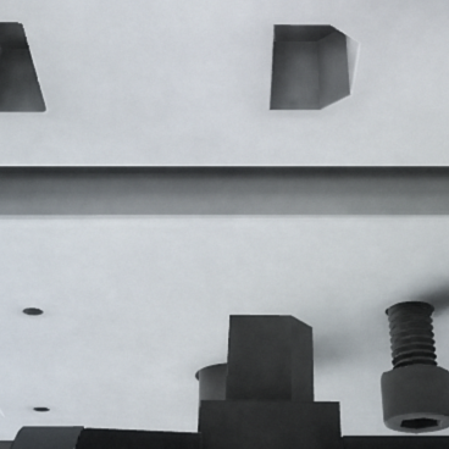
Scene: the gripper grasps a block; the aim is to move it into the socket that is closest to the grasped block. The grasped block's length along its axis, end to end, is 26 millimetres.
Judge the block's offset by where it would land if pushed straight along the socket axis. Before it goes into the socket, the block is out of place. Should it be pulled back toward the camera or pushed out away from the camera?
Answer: Pulled back
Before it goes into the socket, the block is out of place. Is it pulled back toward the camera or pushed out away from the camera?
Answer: Pushed out
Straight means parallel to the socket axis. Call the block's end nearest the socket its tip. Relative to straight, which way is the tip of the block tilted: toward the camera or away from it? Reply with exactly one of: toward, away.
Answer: away
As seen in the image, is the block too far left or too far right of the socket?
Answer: Too far left
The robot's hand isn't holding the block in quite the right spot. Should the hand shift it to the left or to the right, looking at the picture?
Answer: It should shift it to the right.
